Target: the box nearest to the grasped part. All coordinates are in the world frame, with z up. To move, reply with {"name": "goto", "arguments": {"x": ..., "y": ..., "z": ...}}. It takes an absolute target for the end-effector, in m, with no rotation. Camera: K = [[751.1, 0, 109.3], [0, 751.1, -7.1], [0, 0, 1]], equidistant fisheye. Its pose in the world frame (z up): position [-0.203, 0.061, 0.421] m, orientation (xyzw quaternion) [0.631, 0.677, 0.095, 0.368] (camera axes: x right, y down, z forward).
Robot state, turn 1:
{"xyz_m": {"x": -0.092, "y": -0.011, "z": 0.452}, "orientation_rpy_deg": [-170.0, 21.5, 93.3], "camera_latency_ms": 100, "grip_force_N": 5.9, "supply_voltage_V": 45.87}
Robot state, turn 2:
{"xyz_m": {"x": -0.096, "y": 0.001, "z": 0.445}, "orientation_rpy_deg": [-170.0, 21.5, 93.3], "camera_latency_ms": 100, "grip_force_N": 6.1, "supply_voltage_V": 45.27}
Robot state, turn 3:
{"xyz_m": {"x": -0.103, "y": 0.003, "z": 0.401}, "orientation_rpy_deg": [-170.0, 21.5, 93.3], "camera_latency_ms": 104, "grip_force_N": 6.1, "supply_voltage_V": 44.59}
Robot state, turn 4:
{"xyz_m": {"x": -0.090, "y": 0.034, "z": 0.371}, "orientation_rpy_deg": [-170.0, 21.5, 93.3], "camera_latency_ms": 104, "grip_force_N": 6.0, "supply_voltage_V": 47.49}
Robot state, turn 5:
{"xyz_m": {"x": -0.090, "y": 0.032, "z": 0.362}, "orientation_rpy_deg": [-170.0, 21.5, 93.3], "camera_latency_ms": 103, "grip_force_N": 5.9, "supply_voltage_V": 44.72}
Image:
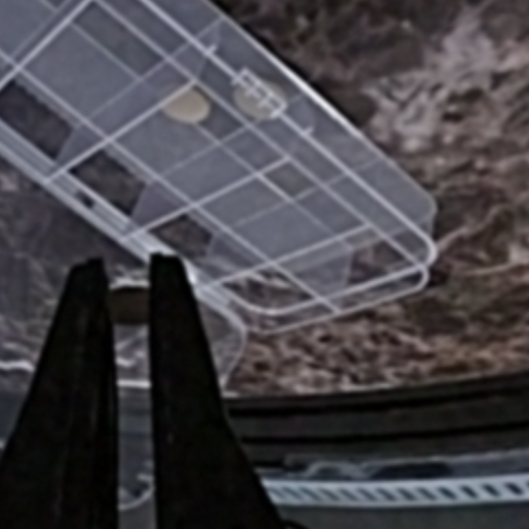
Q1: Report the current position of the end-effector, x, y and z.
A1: {"x": -0.090, "y": 0.032, "z": 0.362}
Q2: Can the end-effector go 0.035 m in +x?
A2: {"name": "goto", "arguments": {"x": -0.055, "y": 0.032, "z": 0.362}}
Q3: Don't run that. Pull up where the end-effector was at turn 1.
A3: {"x": -0.092, "y": -0.011, "z": 0.452}
